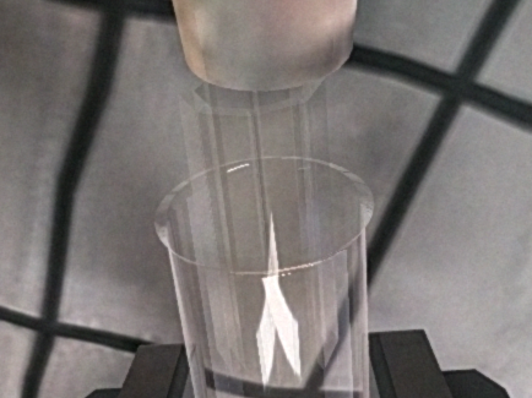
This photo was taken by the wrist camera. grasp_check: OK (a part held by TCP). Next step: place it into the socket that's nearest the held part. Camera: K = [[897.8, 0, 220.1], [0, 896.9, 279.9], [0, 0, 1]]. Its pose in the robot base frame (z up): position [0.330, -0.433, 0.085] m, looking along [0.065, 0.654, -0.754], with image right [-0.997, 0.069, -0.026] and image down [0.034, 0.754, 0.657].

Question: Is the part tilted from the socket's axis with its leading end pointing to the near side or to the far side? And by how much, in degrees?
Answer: Far side, 4.9°
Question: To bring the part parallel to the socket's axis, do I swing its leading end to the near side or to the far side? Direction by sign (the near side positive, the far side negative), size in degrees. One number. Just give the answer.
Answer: 4.9
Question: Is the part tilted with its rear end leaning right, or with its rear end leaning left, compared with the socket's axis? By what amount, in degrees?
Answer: Right, 1.2°
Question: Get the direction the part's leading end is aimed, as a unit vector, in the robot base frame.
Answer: [0.05, -0.99, -0.10]
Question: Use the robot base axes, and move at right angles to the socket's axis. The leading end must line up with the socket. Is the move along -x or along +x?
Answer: -x
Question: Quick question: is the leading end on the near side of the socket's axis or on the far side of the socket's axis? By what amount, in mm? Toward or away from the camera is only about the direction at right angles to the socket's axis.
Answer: Near side, 3.1 mm
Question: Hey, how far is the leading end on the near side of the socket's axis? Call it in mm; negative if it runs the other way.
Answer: 3.1
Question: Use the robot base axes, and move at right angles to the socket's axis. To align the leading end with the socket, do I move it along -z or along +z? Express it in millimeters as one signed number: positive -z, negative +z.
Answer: 3.2
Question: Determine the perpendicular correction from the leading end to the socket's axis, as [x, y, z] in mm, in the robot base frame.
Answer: [-1.7, 0.0, -3.2]
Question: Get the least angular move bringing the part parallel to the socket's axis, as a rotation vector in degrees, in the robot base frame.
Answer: [-5, 0, -1]
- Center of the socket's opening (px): [268, 53]
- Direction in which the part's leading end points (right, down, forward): [-0.11, -0.81, -0.57]
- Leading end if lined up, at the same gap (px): [269, 67]
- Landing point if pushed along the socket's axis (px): [249, 70]
